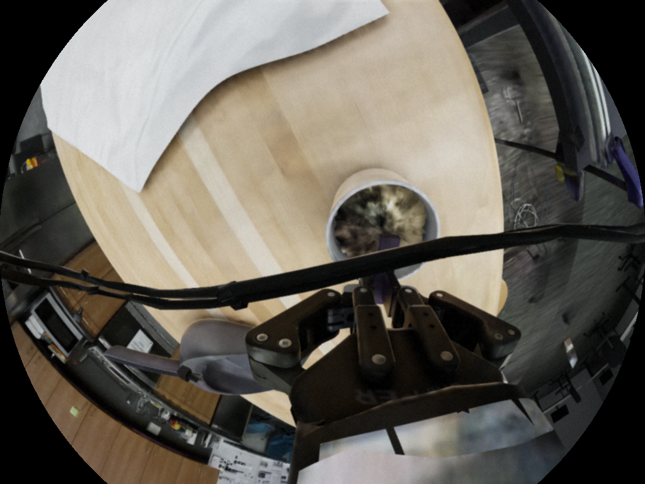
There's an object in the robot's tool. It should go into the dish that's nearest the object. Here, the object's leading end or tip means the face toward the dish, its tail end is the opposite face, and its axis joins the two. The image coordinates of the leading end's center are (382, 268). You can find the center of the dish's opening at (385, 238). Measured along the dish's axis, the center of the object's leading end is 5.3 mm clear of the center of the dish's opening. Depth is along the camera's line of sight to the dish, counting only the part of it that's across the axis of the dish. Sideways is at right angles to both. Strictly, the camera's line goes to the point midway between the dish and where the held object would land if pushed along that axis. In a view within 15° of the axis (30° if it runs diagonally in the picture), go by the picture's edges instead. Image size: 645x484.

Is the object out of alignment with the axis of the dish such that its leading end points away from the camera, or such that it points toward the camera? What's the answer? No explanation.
away
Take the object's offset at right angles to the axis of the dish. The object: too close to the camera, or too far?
Too far
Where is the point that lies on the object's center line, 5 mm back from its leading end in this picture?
(383, 272)
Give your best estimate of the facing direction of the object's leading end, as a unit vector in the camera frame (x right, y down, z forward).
[0.09, -0.37, 0.93]
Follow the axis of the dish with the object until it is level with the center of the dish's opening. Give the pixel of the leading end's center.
(381, 264)
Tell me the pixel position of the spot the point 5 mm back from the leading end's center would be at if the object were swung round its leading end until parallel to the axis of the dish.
(383, 272)
